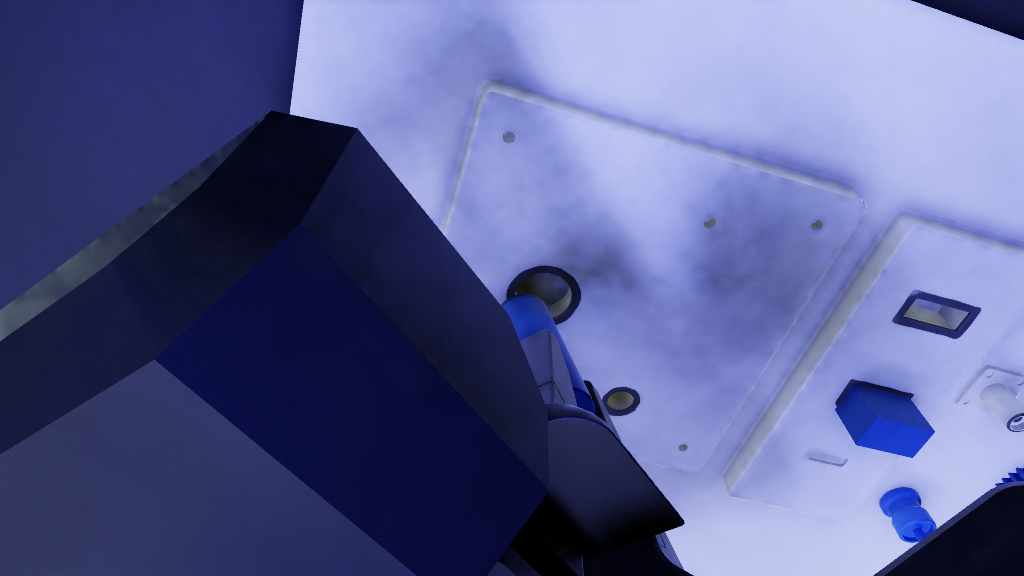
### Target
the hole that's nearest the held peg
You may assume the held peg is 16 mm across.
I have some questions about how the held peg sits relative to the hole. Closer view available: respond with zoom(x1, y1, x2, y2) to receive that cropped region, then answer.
zoom(440, 210, 600, 370)
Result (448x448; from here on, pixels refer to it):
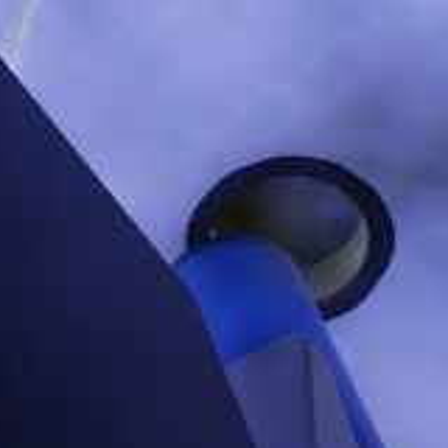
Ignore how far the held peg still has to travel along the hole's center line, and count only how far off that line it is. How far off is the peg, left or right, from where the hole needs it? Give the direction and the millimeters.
6.7 mm left
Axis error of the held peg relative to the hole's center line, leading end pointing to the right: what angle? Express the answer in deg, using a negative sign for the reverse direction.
-10
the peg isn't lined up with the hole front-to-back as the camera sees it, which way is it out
back, away from the camera
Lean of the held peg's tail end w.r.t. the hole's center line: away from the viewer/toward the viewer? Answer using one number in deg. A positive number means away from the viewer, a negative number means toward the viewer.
-6
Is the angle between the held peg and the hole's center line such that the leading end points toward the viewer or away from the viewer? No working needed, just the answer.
away
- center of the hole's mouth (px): (289, 244)
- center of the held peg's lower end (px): (228, 298)
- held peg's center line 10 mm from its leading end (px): (247, 344)
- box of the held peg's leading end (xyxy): [155, 231, 301, 363]
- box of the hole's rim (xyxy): [208, 175, 369, 310]
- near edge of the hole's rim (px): (285, 175)
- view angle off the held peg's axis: 30°
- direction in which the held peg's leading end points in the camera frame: [-0.18, -0.43, 0.88]
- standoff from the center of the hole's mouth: 2.9 mm
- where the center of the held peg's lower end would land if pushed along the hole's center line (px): (228, 283)
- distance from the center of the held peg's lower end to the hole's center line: 8.1 mm
